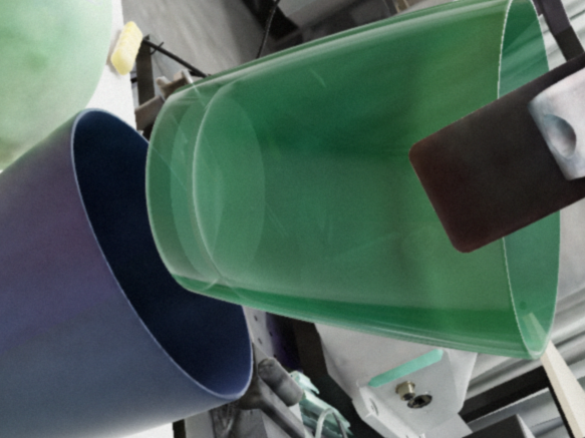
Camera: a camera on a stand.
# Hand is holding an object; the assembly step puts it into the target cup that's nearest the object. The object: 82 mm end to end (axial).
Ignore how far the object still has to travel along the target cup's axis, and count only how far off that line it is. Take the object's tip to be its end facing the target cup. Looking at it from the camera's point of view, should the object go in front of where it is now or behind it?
front
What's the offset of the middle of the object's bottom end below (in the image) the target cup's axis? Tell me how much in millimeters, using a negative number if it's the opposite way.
-10
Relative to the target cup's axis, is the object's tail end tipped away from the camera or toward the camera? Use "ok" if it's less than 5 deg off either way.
Toward
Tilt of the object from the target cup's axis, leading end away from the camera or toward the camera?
Away
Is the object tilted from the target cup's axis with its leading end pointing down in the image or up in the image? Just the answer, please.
Up
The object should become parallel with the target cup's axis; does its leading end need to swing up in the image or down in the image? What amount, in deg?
Down, 23 deg
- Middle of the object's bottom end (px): (195, 188)
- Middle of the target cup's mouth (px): (166, 250)
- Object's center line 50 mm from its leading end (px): (391, 179)
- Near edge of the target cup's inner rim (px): (112, 284)
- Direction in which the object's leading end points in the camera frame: [-0.92, 0.04, 0.39]
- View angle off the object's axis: 63 deg
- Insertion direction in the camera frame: [-0.86, 0.46, 0.24]
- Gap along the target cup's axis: 12 mm
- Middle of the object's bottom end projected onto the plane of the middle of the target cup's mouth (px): (155, 210)
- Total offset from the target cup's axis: 12 mm
